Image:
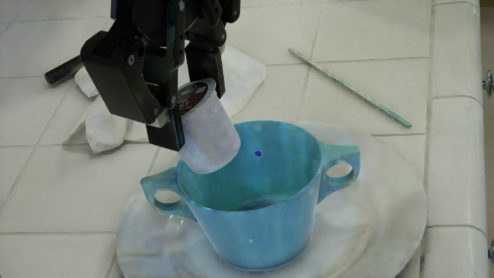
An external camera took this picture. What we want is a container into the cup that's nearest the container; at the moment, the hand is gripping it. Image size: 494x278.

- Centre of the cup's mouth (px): [248, 163]
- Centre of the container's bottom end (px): [218, 157]
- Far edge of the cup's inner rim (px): [239, 123]
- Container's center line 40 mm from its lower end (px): [185, 109]
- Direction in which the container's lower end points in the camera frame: [0.50, 0.76, 0.42]
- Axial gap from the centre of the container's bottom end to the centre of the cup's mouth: 0.77 cm
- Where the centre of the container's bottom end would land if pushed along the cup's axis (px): [220, 166]

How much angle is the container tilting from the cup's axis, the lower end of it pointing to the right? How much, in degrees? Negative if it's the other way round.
19.6

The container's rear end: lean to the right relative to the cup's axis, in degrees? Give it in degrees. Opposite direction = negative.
-19.6

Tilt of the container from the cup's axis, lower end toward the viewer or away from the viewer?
Toward

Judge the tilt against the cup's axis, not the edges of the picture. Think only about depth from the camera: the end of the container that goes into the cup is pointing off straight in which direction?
Toward the camera

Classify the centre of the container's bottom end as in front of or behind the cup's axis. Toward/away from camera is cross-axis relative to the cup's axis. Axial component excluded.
Behind

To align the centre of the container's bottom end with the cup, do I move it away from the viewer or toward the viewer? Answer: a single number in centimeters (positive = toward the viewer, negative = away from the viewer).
0.34
